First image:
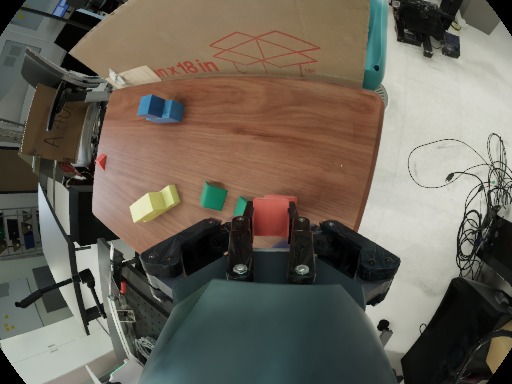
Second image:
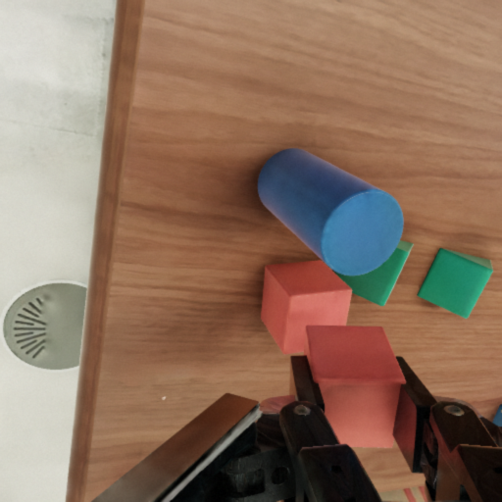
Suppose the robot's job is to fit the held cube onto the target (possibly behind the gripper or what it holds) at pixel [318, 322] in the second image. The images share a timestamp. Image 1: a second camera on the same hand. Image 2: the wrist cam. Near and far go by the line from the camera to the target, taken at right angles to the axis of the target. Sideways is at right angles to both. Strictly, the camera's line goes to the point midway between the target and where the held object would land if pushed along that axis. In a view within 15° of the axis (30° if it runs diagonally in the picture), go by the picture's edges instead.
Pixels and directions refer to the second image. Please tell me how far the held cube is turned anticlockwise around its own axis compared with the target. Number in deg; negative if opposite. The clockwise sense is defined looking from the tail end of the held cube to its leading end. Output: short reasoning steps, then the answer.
Across its leading end, its midline runs from (302, 356) to (378, 357)
Matched to the target, that would run from (303, 354) to (377, 359)
So it's rolled about 3° anticlockwise
Answer: 3

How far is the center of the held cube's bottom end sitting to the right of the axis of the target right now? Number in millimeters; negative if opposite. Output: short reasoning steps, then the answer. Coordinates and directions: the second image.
Leading end at (340, 356), target at (318, 322)
Gap along the axis ≈ 23.2 mm
Pushed straight on, it lands at (314, 323)
Its miss has a component of 3.8 px to the left
Scale that way ≈ 2.33 px/mm
Offset = 3.8 / 2.33 = 1.6 mm
Answer: -1.6

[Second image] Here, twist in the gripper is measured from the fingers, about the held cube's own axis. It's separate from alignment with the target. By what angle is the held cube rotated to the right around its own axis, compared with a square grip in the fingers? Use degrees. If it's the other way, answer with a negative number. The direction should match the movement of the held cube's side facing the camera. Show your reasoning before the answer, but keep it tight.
Across its leading end, its midline runs from (302, 356) to (378, 357)
Square in the fingers, that would run from (302, 356) to (378, 356)
So it's rolled about 1° to the right
Answer: 1

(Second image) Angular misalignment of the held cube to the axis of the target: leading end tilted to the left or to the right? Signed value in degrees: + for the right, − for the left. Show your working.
Leading end at (340, 356)
20 mm back along its center line: (349, 394)
If it were straight, that would be at (368, 392)
The difference has a component of 16.1 px to the left
At about 2.9 px/mm, that's 16.1 / 2.9 = 5.6 mm
Its tail end leans asin(5.6 / 20) = 16° that way, so its leading end points to the right
Answer: 16

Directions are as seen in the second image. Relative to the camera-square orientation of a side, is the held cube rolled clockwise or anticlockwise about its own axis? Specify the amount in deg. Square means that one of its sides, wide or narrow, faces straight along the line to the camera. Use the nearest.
16° clockwise
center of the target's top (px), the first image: (276, 210)
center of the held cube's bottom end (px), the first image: (270, 213)
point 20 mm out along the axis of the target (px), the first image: (269, 213)
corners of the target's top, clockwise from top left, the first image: (264, 195), (291, 198), (288, 227), (261, 222)
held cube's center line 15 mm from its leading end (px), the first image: (270, 216)
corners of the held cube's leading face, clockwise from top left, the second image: (305, 324), (383, 325), (373, 387), (300, 385)
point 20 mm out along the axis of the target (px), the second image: (340, 350)
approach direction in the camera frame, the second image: [-0.32, -0.41, 0.86]
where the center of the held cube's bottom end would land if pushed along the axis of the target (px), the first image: (277, 210)
